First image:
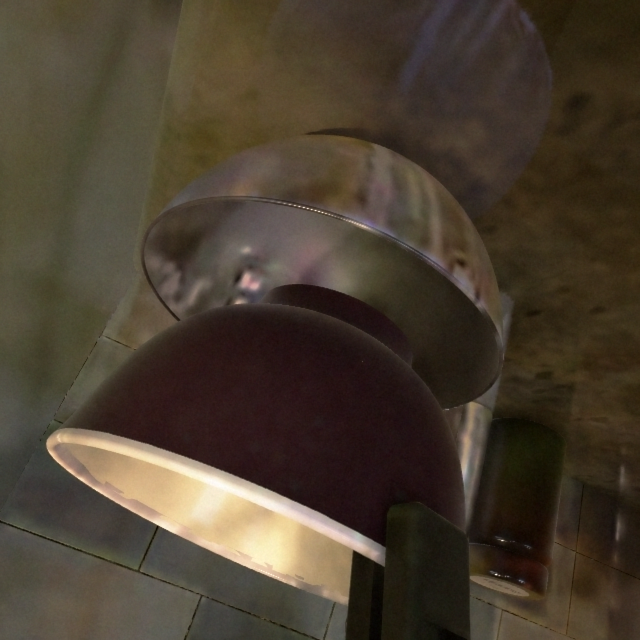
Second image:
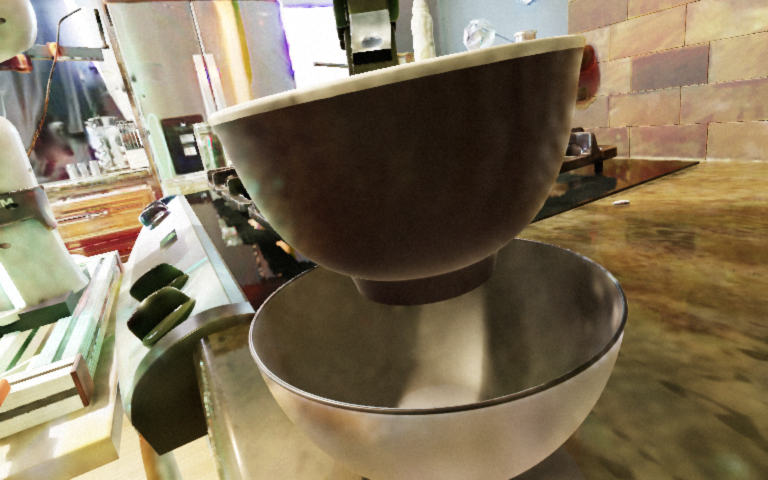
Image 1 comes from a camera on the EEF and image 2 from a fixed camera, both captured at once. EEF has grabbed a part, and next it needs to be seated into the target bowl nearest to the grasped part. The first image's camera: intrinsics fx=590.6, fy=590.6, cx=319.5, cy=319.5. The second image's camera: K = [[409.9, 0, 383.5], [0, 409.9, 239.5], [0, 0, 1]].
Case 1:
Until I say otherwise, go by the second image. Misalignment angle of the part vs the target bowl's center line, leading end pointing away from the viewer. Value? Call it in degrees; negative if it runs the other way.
+1.3

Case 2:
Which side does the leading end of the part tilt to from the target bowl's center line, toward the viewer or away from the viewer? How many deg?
Away, 1.3 degrees

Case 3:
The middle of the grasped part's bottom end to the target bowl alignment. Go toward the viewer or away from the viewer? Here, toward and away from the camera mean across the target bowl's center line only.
Toward

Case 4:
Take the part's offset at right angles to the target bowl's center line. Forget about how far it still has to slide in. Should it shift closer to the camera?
Yes

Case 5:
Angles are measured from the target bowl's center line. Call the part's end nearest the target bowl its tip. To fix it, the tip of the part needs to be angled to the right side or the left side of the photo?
It needs to be angled to the left side.

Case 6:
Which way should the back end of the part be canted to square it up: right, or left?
It should be canted right.
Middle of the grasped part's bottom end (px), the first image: (334, 335)
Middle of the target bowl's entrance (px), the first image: (313, 328)
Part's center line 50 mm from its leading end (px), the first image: (272, 481)
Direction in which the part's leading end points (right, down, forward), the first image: [0.35, -0.80, 0.48]
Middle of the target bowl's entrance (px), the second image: (426, 289)
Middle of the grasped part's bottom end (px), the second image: (424, 271)
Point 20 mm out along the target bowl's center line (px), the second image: (419, 235)
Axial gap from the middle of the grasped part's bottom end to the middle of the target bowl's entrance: 2.9 mm
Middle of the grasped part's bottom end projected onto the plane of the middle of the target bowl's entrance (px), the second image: (425, 278)
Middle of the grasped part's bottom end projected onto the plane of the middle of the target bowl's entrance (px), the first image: (337, 327)
